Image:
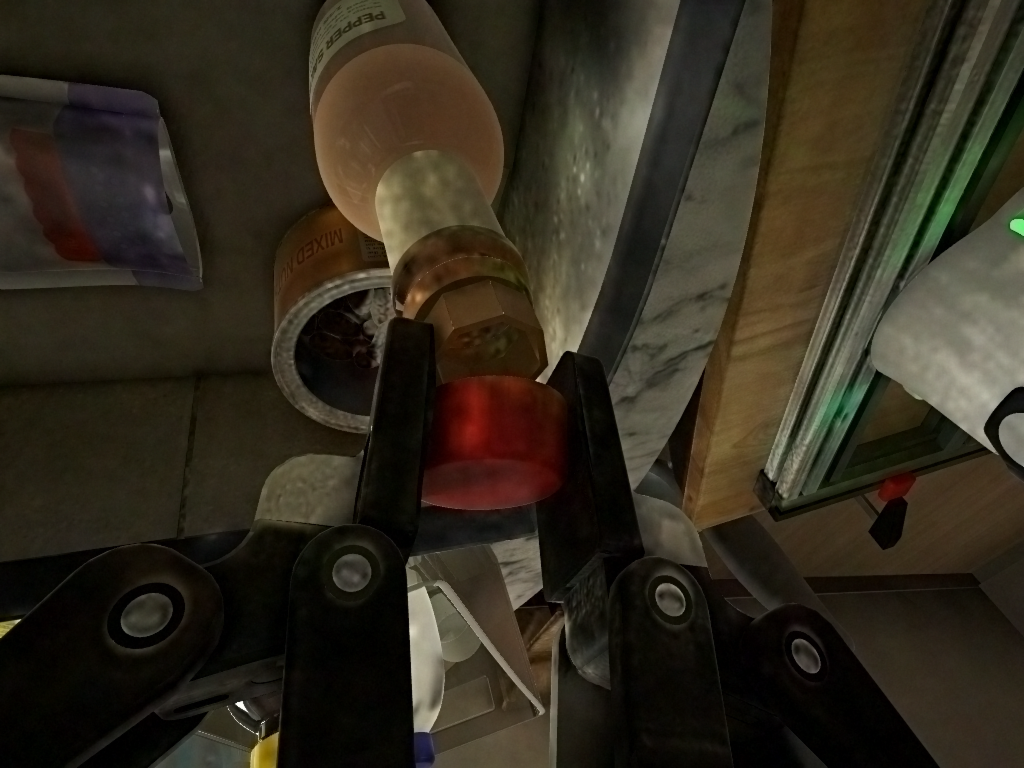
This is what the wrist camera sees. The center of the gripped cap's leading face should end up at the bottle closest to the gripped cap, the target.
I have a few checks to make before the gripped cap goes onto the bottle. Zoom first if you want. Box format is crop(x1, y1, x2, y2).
crop(340, 230, 620, 510)
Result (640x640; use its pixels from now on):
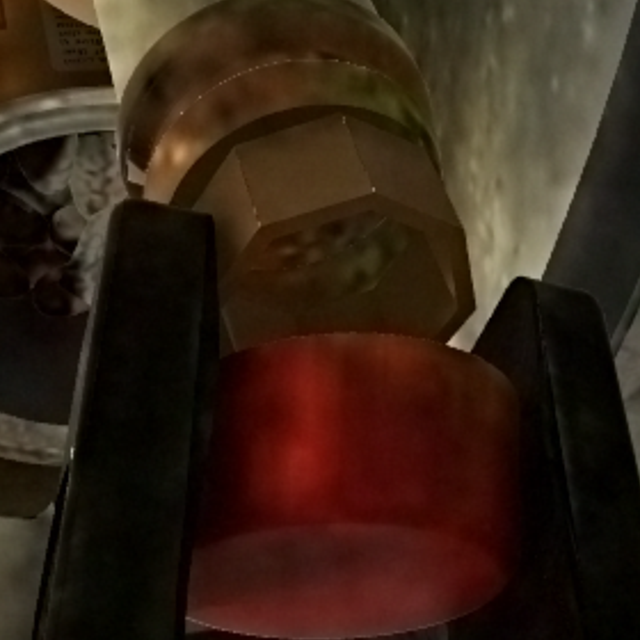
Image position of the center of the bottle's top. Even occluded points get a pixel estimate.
[345, 309]
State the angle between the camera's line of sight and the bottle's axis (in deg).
45
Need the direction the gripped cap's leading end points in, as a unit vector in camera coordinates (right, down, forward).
[-0.03, -0.85, 0.52]
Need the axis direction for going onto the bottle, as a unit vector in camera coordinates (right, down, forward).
[-0.26, -0.68, 0.68]
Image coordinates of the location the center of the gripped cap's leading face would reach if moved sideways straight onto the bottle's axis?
[362, 356]
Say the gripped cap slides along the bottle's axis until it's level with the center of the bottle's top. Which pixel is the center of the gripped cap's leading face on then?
[326, 369]
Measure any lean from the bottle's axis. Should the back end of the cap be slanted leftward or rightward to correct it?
It should be slanted rightward.
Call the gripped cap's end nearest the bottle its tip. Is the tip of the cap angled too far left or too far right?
Too far right
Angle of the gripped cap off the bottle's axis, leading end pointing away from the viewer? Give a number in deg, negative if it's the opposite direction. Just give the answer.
-11
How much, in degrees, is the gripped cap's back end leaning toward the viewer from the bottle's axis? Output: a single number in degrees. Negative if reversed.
-11
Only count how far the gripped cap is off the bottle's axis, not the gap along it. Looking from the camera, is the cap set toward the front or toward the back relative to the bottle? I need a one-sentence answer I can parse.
It is set toward the back.
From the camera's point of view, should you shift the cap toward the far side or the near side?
The near side
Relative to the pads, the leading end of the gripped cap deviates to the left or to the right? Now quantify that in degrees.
2° left
